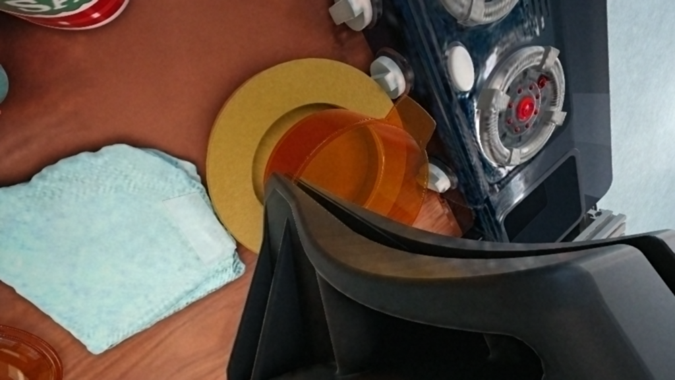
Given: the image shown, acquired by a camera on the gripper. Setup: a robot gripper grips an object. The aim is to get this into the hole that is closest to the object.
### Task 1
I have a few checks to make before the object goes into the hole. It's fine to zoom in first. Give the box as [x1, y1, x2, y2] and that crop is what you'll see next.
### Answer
[200, 20, 460, 280]
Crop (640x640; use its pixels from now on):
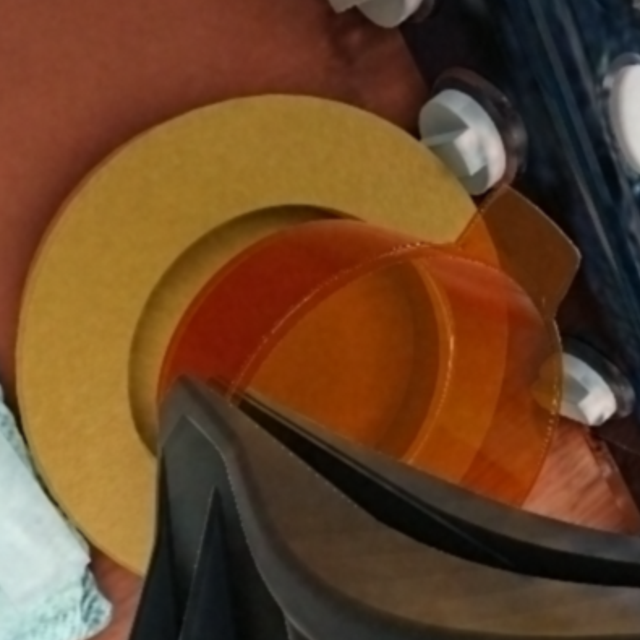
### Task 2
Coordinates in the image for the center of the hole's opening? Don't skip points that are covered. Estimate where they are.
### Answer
(297, 376)
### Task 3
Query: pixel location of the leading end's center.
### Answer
(320, 390)
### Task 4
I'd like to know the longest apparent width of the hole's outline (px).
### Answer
331
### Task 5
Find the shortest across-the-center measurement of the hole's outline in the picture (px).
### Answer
300
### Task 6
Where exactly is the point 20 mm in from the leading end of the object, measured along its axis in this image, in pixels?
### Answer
(362, 423)
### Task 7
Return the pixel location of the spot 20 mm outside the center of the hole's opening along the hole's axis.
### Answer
(326, 398)
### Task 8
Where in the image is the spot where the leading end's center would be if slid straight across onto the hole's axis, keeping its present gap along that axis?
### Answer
(318, 392)
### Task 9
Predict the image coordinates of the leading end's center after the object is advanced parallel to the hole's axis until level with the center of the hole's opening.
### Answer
(299, 374)
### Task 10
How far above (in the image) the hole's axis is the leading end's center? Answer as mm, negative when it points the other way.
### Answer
+0.5
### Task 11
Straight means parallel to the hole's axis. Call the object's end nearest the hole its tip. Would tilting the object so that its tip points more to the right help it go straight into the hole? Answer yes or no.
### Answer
yes
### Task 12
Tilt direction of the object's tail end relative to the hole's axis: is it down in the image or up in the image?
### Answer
Down
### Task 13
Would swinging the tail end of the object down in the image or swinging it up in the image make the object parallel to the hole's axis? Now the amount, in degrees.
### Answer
7 deg up
